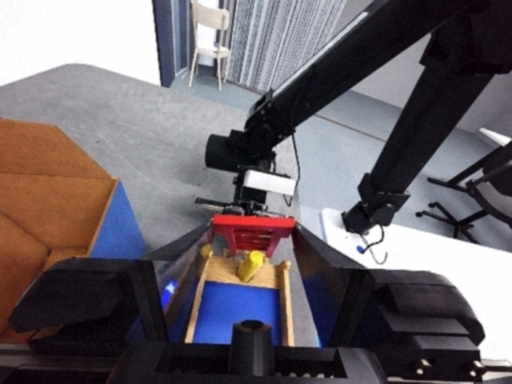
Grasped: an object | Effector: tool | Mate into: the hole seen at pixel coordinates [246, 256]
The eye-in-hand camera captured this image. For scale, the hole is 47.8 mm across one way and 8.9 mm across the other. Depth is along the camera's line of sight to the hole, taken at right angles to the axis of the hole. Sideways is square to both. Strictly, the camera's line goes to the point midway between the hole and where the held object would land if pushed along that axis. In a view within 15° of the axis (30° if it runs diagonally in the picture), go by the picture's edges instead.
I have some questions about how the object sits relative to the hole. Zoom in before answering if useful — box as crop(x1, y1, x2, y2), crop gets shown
crop(190, 150, 310, 270)
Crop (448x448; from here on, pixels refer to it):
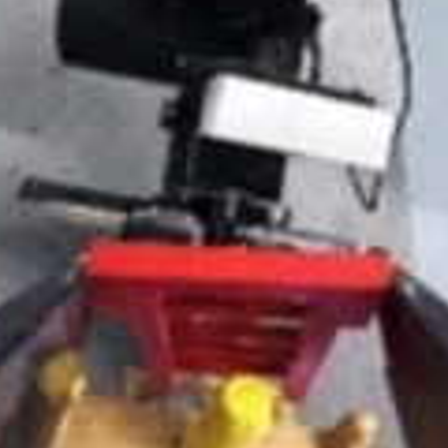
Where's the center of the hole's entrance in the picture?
(209, 398)
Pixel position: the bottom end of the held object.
(228, 392)
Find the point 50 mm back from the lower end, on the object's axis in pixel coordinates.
(232, 344)
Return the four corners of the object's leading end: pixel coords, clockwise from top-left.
(159, 381), (297, 387), (297, 403), (158, 397)
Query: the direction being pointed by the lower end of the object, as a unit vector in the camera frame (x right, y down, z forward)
[-0.04, 0.53, 0.85]
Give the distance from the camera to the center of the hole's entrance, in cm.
25.4 cm
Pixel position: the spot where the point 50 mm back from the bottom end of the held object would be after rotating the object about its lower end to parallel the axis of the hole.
(275, 317)
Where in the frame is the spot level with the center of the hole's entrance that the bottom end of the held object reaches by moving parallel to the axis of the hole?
(209, 422)
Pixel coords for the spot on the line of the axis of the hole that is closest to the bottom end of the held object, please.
(228, 367)
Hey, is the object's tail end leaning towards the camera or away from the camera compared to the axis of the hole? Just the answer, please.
Towards
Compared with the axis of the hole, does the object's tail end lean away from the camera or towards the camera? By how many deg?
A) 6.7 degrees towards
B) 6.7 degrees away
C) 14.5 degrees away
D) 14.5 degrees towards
D
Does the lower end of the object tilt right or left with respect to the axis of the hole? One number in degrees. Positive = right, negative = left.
6.7
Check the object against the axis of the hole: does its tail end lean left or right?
Left
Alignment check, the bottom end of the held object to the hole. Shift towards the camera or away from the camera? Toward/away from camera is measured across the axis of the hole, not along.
Away
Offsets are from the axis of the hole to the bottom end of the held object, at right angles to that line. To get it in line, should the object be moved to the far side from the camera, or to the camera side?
To the far side from the camera, 7.1 mm.
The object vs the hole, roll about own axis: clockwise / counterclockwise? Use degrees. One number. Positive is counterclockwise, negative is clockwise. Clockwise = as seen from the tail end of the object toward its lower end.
1.6
